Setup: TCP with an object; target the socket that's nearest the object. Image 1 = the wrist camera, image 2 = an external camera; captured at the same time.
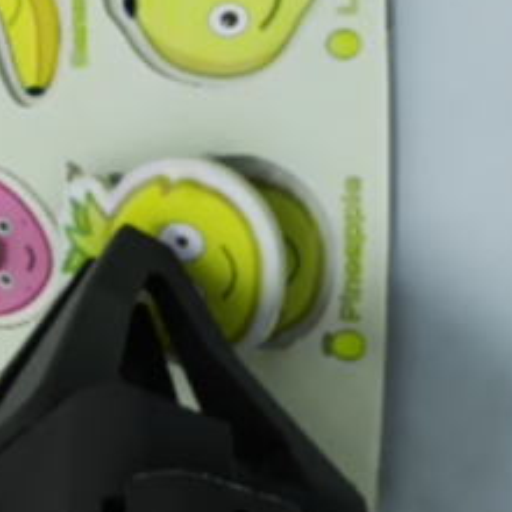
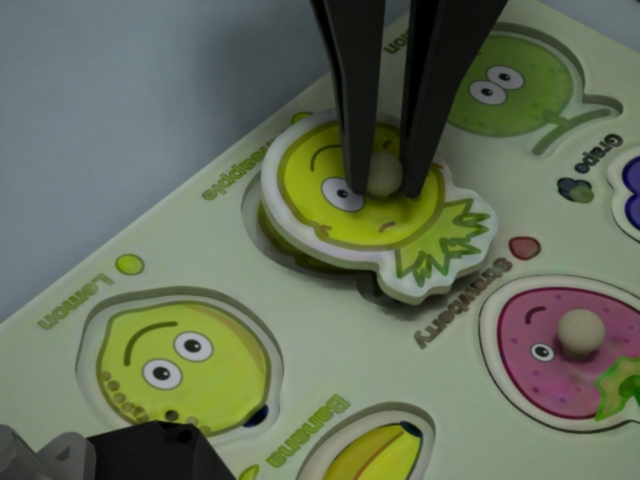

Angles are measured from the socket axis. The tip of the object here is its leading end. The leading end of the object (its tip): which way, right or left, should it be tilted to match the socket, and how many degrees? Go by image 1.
Left, 8°

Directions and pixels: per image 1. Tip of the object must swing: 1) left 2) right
1

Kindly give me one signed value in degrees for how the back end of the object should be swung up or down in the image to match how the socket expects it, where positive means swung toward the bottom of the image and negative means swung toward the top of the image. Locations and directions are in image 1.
+2°

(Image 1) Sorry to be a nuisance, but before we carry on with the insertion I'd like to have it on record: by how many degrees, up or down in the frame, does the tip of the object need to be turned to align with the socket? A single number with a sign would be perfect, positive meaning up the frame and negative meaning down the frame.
+2°

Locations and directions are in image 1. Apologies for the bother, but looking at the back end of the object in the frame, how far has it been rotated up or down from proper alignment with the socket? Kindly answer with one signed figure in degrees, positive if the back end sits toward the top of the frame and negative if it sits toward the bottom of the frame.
+2°

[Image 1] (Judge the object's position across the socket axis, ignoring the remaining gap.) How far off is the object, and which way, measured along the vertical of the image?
1.5 mm toward the top

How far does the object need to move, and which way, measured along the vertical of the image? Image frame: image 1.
1.5 mm toward the bottom

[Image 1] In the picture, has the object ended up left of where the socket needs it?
Yes

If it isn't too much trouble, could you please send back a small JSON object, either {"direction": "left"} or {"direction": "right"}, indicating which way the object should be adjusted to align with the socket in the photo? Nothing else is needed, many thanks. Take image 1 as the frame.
{"direction": "right"}

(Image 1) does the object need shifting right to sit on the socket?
yes
